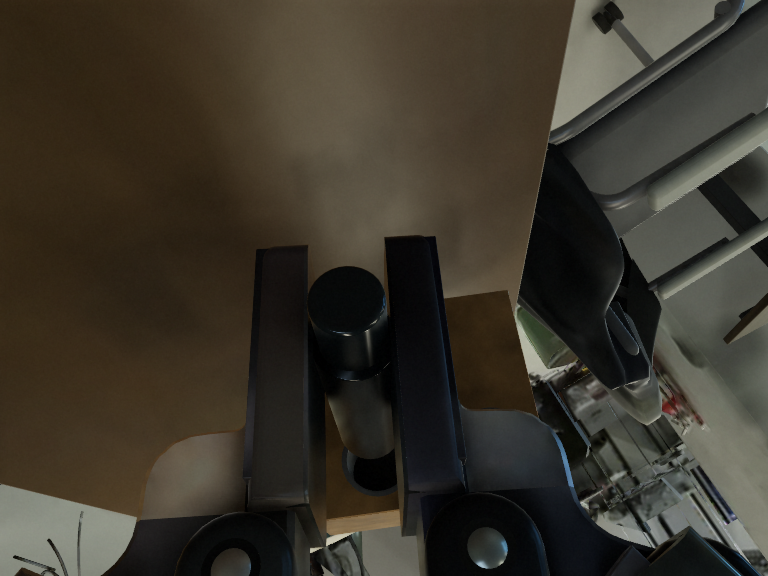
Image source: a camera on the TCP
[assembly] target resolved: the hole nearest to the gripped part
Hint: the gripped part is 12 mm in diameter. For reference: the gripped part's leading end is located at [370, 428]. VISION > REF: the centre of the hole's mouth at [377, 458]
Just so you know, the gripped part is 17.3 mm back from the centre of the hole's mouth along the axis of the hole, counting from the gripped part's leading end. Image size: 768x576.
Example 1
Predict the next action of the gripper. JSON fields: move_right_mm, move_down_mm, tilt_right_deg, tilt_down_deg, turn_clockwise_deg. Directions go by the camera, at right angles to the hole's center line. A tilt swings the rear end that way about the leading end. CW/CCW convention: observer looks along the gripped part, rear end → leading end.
{"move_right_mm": 0.1, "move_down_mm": 2.1, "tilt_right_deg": -1, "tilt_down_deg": 1, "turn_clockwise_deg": 0}
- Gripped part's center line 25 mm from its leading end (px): [362, 383]
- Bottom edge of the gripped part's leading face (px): [370, 459]
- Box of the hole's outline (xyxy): [346, 427, 408, 491]
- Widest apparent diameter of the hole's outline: 63 px
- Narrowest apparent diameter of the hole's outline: 61 px
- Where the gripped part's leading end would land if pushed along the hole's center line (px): [377, 449]
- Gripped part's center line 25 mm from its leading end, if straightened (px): [358, 387]
